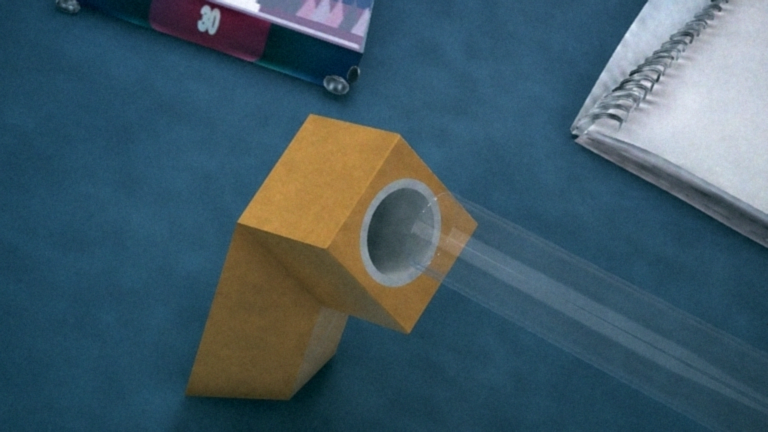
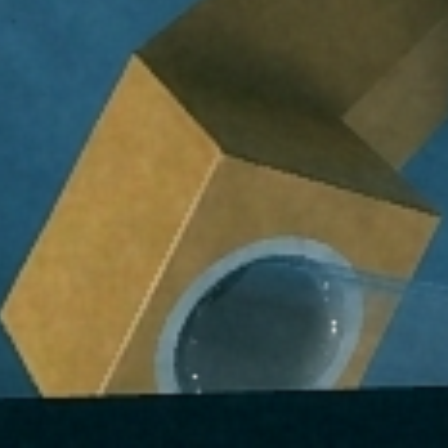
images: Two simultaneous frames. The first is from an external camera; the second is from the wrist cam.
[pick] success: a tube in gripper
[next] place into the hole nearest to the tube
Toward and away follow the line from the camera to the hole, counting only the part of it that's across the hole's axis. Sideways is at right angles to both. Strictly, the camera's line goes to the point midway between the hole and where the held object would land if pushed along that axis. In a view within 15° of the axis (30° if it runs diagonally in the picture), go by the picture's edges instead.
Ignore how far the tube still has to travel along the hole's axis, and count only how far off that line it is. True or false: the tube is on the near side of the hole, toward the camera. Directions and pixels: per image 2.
True
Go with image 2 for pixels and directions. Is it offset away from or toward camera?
Toward
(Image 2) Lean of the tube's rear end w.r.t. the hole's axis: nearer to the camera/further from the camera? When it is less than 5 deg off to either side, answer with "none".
nearer
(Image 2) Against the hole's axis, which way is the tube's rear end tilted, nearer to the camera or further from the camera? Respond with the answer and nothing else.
nearer
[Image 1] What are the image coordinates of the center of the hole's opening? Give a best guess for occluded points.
(401, 232)
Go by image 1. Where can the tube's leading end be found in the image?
(431, 229)
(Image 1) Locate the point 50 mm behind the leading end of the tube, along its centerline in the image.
(614, 325)
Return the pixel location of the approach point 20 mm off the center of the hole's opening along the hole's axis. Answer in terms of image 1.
(462, 250)
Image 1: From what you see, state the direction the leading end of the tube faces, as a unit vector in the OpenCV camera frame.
[-0.78, -0.41, 0.47]
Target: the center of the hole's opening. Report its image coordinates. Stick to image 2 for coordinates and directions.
(262, 338)
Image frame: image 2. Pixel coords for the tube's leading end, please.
(261, 341)
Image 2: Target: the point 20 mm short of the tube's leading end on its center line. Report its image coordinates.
(366, 369)
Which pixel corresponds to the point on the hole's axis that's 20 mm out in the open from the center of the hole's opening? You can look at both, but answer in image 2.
(331, 427)
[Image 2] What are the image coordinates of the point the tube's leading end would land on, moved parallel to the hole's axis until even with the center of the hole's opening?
(242, 317)
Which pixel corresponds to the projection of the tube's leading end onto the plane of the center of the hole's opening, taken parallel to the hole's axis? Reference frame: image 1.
(414, 224)
